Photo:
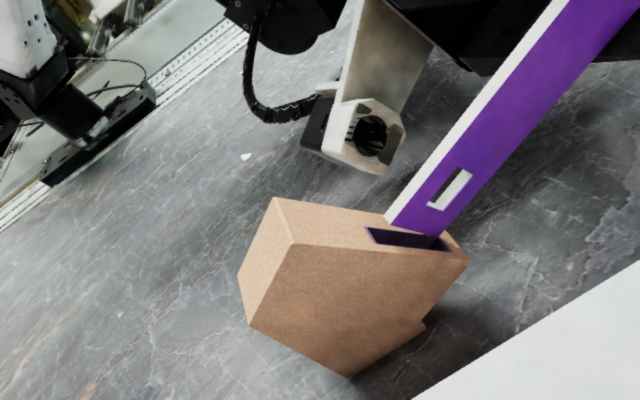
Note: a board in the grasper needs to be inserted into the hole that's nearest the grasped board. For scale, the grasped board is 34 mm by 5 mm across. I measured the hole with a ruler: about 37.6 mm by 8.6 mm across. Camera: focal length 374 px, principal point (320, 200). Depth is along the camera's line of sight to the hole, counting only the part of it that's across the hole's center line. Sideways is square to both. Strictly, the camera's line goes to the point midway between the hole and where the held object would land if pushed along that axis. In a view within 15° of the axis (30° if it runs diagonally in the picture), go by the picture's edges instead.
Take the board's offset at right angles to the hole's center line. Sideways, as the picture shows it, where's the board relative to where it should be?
Too far left
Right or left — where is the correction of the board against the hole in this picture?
Right
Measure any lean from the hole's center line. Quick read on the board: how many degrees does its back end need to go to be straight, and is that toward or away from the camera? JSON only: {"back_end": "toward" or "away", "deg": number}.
{"back_end": "toward", "deg": 10}
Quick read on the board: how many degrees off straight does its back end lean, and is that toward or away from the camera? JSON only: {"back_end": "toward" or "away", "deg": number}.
{"back_end": "away", "deg": 10}
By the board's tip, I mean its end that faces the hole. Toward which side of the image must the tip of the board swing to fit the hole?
Right
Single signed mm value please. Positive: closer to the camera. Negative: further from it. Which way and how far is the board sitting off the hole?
-2.3
